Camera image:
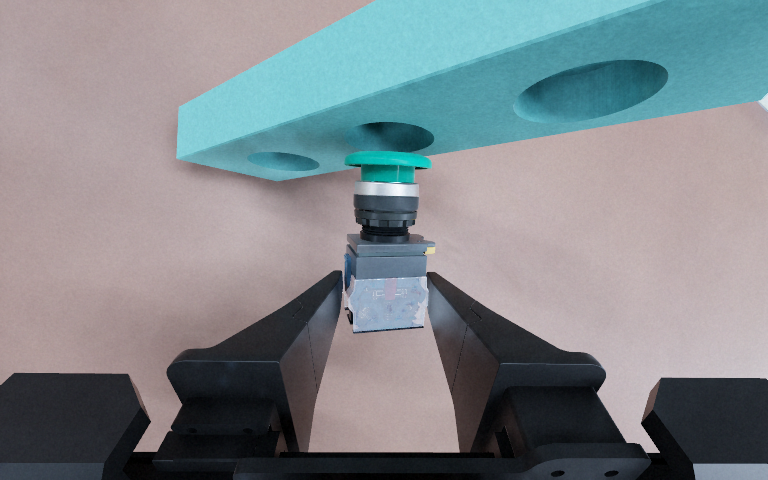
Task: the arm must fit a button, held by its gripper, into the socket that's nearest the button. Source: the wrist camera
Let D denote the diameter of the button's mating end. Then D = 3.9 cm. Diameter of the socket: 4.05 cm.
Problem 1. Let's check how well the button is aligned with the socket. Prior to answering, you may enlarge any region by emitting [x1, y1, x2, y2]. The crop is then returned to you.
[180, 30, 540, 390]
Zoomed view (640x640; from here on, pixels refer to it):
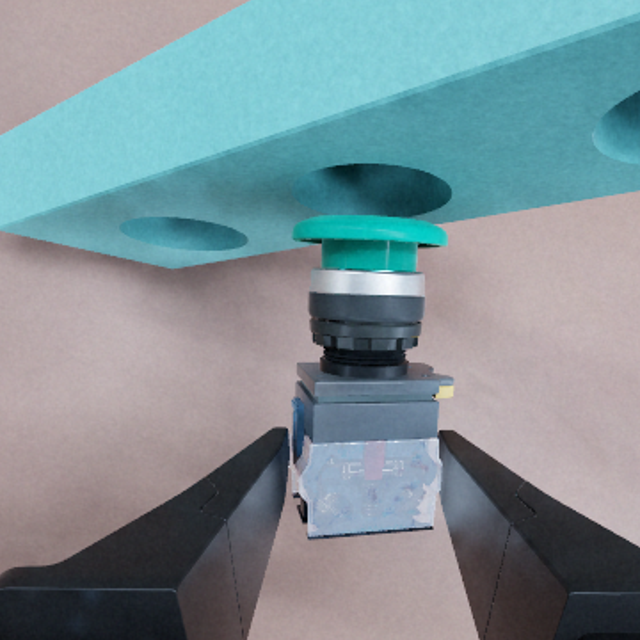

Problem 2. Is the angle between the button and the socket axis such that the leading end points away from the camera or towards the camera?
towards

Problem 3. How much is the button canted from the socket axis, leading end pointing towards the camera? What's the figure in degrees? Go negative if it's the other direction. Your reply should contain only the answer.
11.8

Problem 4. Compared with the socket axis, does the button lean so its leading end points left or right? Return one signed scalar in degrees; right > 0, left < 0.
0.9

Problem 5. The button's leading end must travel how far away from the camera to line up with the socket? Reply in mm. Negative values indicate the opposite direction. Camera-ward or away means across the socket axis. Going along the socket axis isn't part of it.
1.7

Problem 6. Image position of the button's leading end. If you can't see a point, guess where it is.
[370, 218]

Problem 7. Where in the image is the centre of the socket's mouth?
[371, 195]

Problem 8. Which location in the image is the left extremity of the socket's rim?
[291, 193]

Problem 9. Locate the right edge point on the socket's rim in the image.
[451, 197]

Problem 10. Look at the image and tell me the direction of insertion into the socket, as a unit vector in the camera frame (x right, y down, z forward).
[0.03, -1.00, 0.03]

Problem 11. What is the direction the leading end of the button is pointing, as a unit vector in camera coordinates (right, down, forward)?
[0.04, -0.98, -0.17]

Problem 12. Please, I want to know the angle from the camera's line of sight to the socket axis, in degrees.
70.9°

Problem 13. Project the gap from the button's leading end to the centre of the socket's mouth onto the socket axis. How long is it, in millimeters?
6.3 mm

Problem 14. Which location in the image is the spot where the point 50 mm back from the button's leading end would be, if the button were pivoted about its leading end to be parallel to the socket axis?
[365, 417]

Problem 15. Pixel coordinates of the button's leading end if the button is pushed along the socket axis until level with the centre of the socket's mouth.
[370, 193]
